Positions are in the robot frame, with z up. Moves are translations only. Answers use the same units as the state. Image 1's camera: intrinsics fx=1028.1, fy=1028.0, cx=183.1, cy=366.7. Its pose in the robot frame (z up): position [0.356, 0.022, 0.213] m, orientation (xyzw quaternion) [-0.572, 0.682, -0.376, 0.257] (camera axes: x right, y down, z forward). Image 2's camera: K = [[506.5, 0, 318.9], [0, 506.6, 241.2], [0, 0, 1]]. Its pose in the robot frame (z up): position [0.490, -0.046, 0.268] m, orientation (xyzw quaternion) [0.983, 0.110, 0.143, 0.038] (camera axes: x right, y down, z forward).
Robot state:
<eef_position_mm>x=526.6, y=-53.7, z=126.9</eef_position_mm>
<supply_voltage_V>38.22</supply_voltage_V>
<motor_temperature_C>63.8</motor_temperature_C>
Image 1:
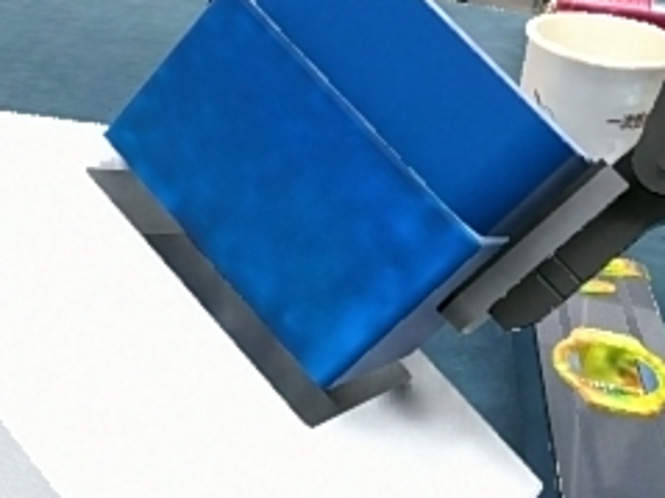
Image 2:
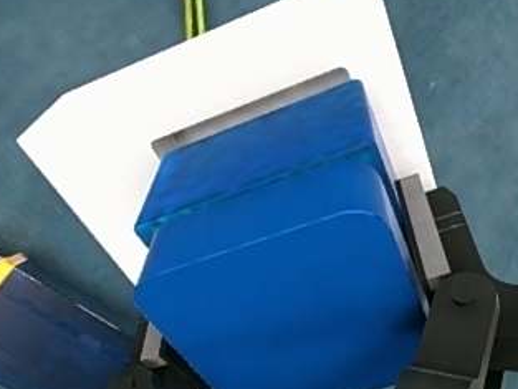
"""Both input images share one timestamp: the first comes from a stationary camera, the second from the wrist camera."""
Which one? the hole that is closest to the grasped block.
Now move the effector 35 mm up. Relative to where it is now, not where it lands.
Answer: x=0.0, y=0.0, z=35.0

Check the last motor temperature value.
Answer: 63.8 C
